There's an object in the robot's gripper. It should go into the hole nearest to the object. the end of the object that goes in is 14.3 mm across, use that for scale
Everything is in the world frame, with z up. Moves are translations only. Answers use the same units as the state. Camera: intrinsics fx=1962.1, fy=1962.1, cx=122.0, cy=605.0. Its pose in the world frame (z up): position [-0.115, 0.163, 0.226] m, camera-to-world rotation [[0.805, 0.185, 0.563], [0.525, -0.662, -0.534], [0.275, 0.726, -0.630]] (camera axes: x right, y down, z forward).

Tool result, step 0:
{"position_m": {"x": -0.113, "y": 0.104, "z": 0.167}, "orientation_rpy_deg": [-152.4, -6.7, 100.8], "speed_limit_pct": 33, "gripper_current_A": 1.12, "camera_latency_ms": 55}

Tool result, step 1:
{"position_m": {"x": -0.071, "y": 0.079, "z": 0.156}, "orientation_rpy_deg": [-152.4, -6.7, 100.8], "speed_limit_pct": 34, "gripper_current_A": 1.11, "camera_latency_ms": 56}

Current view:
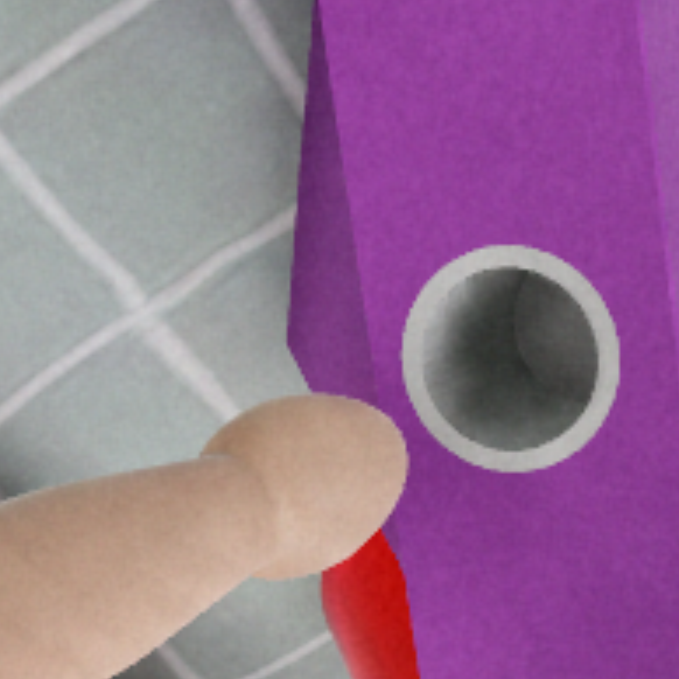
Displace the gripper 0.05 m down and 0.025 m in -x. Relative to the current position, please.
{"x": -0.025, "y": 0.000, "z": -0.050}
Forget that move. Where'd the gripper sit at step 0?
{"x": -0.113, "y": 0.104, "z": 0.167}
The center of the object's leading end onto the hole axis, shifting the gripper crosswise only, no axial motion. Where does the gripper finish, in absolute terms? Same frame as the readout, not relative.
{"x": -0.072, "y": 0.080, "z": 0.154}
